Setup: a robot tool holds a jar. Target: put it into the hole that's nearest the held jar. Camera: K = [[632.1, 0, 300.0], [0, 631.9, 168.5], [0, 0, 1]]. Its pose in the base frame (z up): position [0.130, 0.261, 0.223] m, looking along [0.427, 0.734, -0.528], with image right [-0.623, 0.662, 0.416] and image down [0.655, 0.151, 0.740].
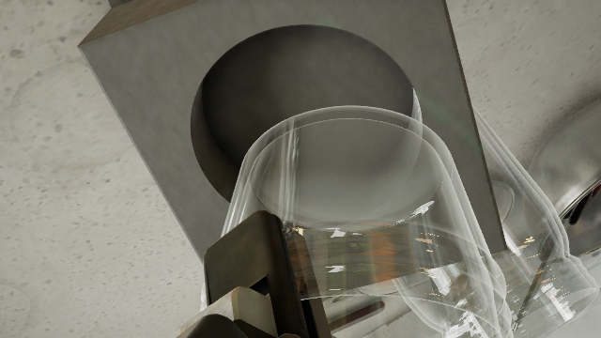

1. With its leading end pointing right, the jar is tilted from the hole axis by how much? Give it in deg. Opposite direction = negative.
-1

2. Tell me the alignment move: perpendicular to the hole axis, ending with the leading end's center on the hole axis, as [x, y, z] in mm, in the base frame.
[4.4, -11.0, -7.5]

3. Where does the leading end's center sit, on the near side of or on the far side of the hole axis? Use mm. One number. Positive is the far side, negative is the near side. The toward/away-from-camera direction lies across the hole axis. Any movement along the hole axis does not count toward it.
5

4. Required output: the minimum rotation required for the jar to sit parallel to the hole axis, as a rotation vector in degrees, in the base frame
[14, -13, -9]

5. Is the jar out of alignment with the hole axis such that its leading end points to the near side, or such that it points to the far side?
Near side

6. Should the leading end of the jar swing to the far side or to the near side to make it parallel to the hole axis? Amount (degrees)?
20° to the far side

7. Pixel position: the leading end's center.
(345, 171)

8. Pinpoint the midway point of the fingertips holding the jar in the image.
(253, 243)

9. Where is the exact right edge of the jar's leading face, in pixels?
(446, 170)

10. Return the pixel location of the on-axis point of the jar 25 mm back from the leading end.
(348, 237)

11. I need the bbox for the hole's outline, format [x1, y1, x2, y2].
[190, 25, 422, 228]

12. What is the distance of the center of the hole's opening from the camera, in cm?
21.7 cm

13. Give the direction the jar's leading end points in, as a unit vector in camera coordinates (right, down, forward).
[0.00, -0.79, 0.61]

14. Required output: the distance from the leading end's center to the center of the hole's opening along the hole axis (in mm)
15
